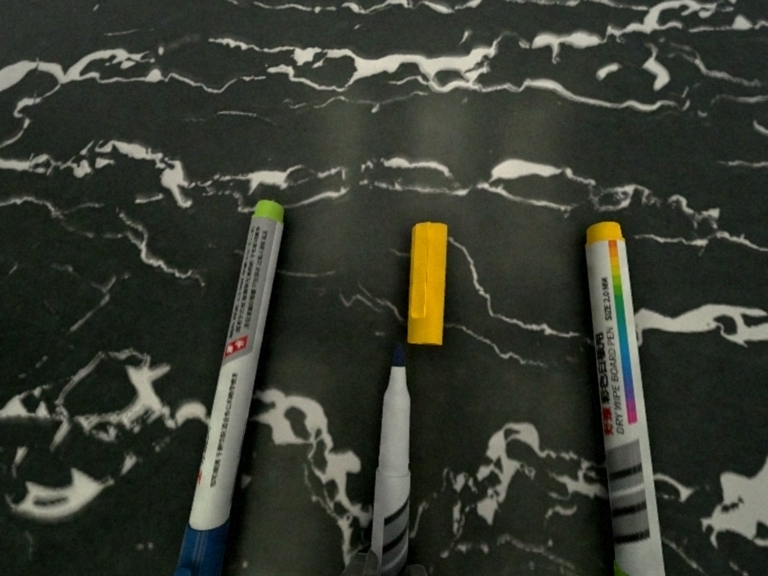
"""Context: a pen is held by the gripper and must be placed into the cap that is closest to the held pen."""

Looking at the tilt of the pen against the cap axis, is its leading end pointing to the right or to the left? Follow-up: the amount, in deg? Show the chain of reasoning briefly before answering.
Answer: Leading end at [399, 342]
50 mm back along its center line: [390, 521]
If it were straight, that would be at [388, 522]
The difference has a component of 2.6 px to the right
At about 3.55 px/mm, that's 2.6 / 3.55 = 0.7 mm
Its back end leans asin(0.7 / 50) = 1° that way, so its leading end points to the left
So: 1° left
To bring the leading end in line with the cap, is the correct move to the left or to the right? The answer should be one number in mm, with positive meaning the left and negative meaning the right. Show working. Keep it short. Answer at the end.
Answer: Leading end at [399, 342], cap at [424, 343]
Gap along the axis ≈ 0.4 mm
Pushed straight in, it lands at [399, 341]
Its miss has a component of 24.8 px to the left
Scale that way ≈ 3.13 px/mm
Offset = 24.8 / 3.13 = 7.9 mm
So: -7.9
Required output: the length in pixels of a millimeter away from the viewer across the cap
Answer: 0.2
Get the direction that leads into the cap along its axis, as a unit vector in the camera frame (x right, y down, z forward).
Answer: [0.08, -0.97, 0.23]
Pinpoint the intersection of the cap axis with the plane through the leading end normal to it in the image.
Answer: [424, 344]
